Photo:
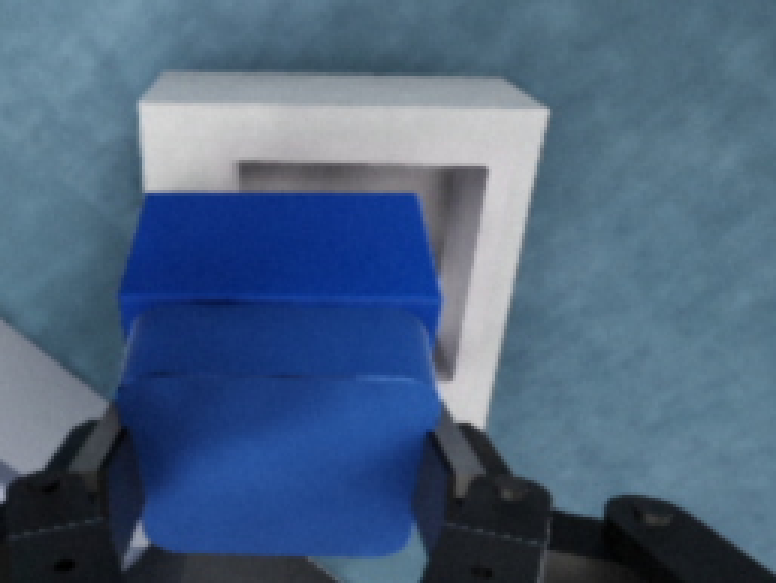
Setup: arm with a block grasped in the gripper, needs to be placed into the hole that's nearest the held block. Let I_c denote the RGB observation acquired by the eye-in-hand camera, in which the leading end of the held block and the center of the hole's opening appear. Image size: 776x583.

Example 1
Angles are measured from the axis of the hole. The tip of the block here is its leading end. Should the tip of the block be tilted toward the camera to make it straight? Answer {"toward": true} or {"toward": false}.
{"toward": false}
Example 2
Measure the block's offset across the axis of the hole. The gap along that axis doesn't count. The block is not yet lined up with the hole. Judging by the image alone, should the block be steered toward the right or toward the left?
Toward the right
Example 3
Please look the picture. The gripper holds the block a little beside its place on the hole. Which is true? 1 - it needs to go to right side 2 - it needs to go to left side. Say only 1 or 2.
1
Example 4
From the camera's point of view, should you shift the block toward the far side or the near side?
The far side
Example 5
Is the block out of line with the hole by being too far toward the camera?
Yes
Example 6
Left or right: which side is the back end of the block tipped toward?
Left
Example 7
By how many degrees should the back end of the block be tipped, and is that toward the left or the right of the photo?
1.7°, toward the right.
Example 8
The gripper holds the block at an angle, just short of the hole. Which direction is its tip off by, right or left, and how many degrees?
Right, 1.7 degrees
